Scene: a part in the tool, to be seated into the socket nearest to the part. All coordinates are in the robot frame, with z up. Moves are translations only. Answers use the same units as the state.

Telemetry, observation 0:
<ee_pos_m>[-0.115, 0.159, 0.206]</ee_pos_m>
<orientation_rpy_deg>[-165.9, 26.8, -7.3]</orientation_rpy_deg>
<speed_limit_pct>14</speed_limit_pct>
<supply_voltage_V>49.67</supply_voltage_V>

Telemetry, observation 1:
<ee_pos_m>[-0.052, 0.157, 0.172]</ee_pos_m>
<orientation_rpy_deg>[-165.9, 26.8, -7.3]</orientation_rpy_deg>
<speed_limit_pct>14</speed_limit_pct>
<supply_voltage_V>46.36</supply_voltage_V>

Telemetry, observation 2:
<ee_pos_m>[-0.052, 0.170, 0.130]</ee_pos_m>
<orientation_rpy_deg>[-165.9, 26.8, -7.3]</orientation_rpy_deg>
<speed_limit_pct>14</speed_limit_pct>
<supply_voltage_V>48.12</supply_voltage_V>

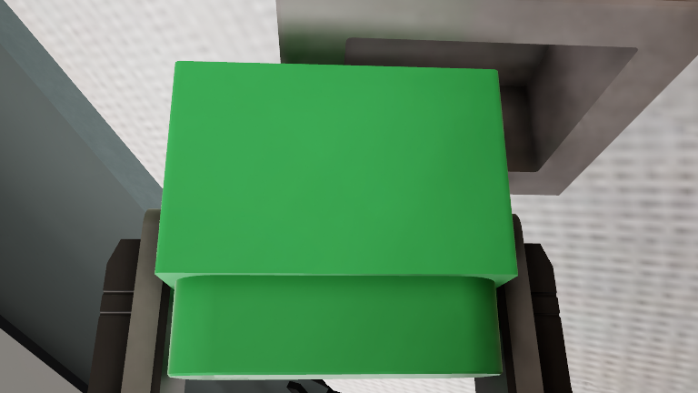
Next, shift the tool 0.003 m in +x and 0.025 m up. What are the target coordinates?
[-0.049, 0.170, 0.155]

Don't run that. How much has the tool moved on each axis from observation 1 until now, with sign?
[0.000, 0.013, -0.042]
